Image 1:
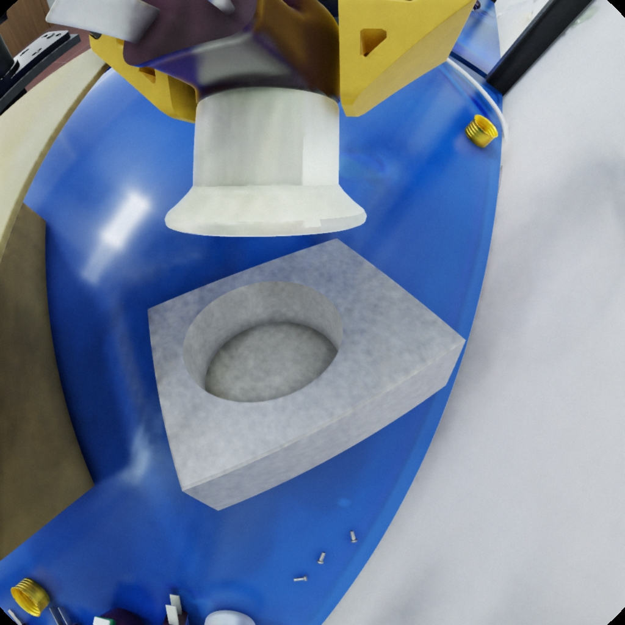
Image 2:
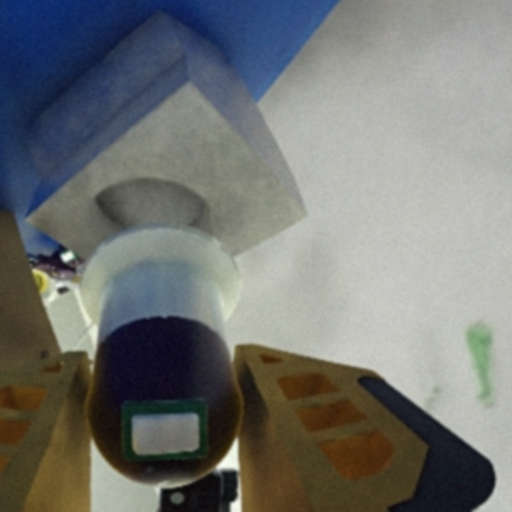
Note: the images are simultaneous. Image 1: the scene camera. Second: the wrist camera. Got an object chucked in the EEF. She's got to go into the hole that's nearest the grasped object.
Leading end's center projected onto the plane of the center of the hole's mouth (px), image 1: [283, 314]
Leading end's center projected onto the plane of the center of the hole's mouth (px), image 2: [162, 214]
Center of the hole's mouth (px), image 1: [259, 330]
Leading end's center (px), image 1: [265, 215]
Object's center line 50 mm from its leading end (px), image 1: [272, 25]

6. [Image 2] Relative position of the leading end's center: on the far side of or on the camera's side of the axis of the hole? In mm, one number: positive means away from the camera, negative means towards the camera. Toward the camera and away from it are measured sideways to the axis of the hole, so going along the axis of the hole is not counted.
-8.1

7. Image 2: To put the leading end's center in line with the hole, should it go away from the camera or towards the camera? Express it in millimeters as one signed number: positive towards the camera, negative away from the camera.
-8.1

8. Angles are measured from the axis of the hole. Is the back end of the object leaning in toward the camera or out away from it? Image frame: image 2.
toward
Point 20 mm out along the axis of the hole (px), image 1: [244, 276]
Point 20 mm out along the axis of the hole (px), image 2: [146, 270]
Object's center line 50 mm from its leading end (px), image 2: [165, 440]
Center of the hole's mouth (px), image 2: [149, 228]
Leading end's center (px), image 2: [160, 291]

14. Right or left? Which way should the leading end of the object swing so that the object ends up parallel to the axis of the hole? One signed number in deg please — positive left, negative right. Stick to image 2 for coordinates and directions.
-2

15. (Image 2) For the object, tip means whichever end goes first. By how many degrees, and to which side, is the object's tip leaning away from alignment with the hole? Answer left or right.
2 degrees, left
